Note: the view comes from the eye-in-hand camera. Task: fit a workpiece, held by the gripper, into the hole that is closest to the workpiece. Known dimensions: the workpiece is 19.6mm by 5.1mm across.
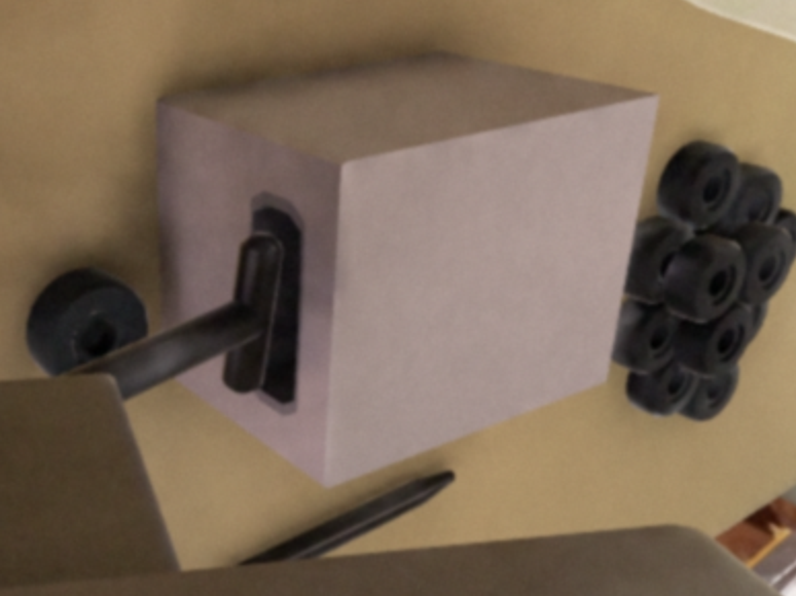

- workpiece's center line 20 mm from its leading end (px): (143, 365)
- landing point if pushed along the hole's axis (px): (272, 307)
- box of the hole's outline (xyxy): [249, 198, 302, 412]
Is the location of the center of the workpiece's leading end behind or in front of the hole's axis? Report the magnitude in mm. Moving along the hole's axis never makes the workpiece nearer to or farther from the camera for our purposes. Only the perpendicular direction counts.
behind, 0.4 mm
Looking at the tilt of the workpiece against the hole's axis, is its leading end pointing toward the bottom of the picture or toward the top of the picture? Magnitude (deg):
up, 6°
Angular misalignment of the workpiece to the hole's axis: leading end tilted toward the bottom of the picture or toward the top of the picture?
up
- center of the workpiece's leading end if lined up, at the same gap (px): (266, 309)
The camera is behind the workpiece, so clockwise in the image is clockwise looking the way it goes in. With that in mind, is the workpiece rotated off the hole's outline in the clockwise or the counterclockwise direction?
It's rotated off in the clockwise direction.
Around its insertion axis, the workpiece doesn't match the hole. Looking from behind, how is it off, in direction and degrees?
Clockwise by 7°
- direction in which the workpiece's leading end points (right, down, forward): [0.70, -0.32, 0.65]
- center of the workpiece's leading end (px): (264, 309)
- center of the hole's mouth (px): (274, 307)
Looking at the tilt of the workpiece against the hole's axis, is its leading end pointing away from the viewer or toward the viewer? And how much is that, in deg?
away, 14°
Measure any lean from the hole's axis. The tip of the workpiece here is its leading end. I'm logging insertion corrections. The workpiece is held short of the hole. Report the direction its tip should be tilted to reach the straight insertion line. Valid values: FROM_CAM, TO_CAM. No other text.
TO_CAM
